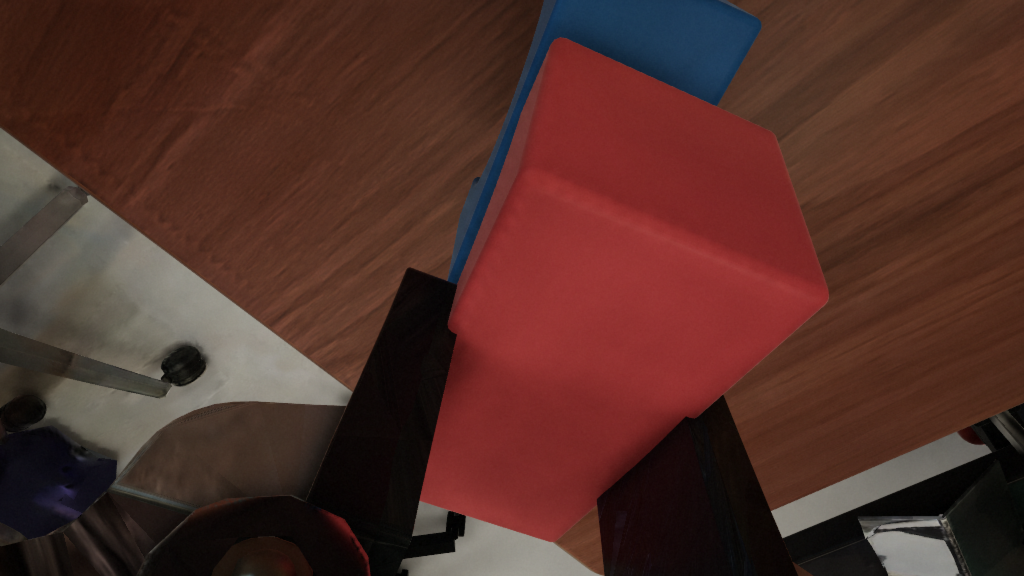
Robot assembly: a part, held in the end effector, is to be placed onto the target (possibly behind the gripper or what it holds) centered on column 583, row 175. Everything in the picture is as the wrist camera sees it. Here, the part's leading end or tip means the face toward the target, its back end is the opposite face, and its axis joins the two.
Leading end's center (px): (564, 256)
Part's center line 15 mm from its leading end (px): (555, 329)
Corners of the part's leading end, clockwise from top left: (556, 29), (779, 131), (569, 392), (422, 339)
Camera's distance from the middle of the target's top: 9.9 cm
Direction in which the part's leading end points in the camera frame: [0.14, -0.68, 0.72]
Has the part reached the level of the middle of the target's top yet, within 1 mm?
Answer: No
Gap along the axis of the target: 12.8 mm
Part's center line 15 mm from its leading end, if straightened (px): (571, 315)
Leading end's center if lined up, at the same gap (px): (591, 211)
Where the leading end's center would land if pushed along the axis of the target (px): (560, 217)
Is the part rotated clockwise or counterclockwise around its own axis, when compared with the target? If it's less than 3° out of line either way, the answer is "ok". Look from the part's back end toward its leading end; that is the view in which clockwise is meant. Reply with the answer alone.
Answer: ok
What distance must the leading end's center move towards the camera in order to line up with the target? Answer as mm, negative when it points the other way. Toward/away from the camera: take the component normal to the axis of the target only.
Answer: +6.7
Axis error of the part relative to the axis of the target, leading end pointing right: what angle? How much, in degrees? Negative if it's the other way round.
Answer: +9
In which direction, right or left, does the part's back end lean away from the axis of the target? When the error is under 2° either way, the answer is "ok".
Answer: Left
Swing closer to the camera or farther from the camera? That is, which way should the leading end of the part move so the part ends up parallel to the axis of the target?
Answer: Farther
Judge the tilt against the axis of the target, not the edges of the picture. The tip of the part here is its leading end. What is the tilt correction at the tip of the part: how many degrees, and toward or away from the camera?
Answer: 8° away from the camera
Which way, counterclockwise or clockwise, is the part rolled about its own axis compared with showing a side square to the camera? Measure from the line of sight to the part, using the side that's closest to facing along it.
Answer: Clockwise
